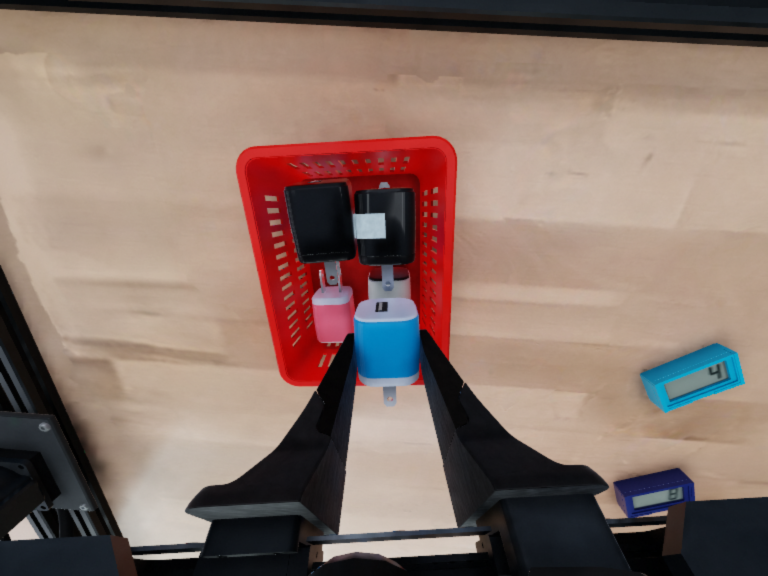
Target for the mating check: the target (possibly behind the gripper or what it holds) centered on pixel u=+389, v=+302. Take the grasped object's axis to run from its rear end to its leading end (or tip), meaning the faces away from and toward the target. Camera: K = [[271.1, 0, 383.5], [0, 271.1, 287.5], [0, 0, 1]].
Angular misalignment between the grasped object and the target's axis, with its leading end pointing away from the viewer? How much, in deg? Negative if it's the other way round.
3

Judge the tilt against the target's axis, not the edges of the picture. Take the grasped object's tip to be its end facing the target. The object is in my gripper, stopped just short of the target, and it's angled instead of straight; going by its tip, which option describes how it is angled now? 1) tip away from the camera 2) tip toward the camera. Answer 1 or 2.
1

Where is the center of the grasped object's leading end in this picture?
(387, 325)

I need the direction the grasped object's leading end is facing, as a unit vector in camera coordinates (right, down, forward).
[0.02, -0.30, 0.95]

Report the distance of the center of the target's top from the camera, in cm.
18.1 cm

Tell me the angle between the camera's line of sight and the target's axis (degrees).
23

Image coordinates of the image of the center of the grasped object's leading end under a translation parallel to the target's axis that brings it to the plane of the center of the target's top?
(388, 301)
